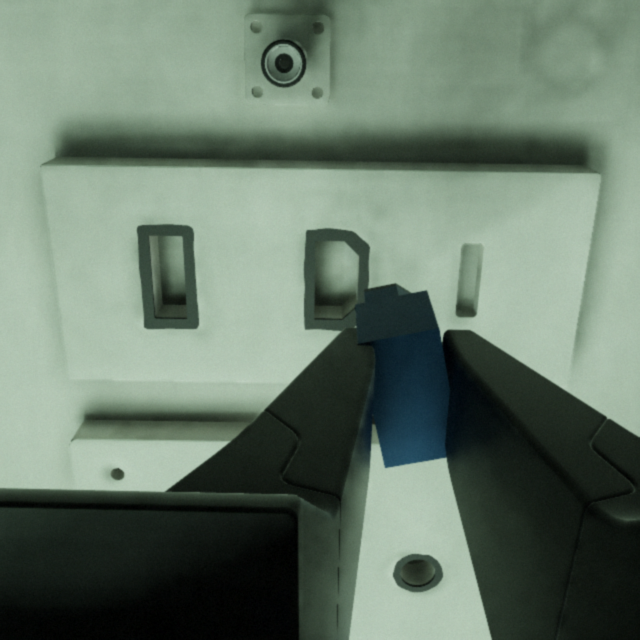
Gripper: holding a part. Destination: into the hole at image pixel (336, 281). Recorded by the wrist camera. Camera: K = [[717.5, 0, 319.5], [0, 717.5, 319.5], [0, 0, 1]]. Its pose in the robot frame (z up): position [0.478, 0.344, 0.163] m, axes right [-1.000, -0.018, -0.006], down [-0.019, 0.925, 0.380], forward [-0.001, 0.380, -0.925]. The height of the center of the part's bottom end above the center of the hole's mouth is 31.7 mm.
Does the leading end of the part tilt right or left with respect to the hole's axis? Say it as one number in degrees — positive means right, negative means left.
1
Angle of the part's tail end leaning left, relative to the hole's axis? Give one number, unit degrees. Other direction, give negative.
1
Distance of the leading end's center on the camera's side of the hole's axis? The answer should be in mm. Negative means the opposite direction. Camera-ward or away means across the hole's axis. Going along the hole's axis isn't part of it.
0.4
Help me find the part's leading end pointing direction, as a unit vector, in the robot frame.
[-0.02, -0.01, -1.00]
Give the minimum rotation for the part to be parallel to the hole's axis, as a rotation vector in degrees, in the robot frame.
[1, -1, 0]
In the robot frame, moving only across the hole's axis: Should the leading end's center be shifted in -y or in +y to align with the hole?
+y
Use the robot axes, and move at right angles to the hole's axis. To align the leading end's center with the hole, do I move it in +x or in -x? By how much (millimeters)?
10.3 mm +x
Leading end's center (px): (397, 330)
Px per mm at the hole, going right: 4.6
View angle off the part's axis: 24 degrees
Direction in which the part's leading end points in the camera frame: [0.03, -0.39, 0.92]
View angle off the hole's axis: 19 degrees
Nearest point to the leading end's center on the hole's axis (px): (339, 340)
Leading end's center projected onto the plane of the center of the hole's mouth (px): (384, 272)
